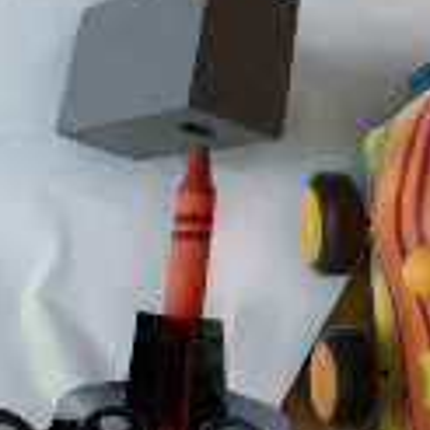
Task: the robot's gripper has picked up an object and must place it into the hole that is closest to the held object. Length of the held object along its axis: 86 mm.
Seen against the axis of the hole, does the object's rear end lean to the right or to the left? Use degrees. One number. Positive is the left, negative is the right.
-4
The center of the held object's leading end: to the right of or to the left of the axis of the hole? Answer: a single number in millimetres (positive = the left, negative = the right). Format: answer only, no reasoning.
-0.6
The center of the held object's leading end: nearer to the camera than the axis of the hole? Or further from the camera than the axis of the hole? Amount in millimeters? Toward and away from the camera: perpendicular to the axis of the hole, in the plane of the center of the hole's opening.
Hard to tell from this view: somewhere between 5.0 mm further and 18.0 mm further. A closer look or another angle would help.
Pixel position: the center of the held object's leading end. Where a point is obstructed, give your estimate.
(201, 144)
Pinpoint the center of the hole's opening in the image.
(201, 130)
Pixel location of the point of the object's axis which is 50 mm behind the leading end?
(178, 356)
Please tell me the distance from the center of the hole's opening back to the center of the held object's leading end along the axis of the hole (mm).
1.3 mm
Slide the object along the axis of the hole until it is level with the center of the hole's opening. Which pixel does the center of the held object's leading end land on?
(202, 139)
